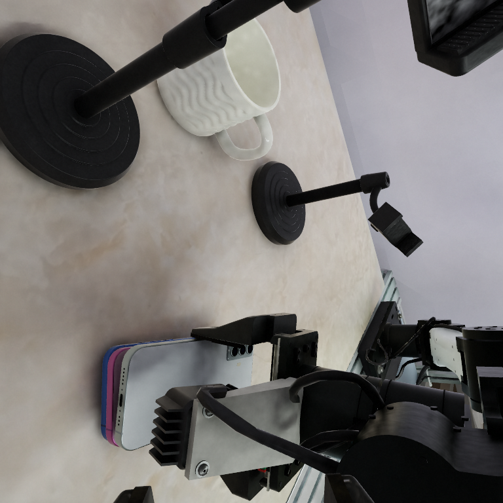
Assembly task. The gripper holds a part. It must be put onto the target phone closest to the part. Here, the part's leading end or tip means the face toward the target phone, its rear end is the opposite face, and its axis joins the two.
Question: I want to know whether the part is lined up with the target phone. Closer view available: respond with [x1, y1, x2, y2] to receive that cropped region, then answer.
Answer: [50, 193, 360, 503]
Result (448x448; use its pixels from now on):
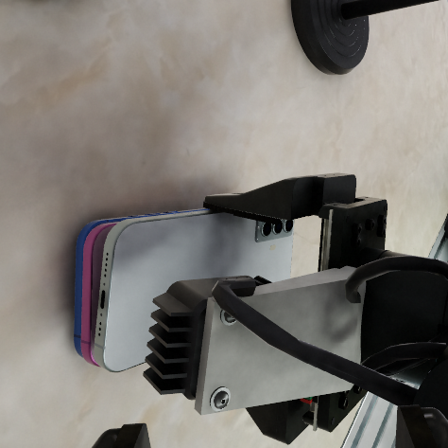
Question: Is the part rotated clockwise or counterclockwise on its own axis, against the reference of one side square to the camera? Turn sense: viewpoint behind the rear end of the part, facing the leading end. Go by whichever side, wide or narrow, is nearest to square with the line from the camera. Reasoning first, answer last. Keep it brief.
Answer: Across its leading end, its midline runs from (202, 334) to (212, 208)
Square to the camera, that would run from (186, 336) to (226, 210)
So it's rolled about 20° counterclockwise
Answer: Counterclockwise
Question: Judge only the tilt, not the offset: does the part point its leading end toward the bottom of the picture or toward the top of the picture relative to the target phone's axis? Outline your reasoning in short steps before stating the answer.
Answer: Leading end at (207, 271)
10 mm back along its center line: (220, 274)
If it were straight, that would be at (220, 272)
The difference has a component of 2.4 px toward the bottom of the picture
At about 1.87 px/mm, that's 2.4 / 1.87 = 1.3 mm
Its rear end leans asin(1.3 / 10) = 7° that way, so its leading end points toward the top of the picture
Answer: Up
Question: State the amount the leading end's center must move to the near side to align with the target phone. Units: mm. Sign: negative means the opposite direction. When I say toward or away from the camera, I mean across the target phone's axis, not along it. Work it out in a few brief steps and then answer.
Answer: Leading end at (207, 271), target phone at (197, 274)
Gap along the axis ≈ 17.4 mm
Pushed straight on, it lands at (186, 268)
Its miss has a component of 11.0 px to the near side
Scale that way ≈ 1.2 px/mm
Offset = 11.0 / 1.2 = 9.2 mm
Answer: -9.2
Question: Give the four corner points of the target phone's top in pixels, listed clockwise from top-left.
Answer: (91, 226), (271, 205), (274, 309), (88, 375)
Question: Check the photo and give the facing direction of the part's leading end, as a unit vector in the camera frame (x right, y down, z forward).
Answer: [-0.81, -0.02, 0.59]
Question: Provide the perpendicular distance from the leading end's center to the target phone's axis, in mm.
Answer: 9.5 mm
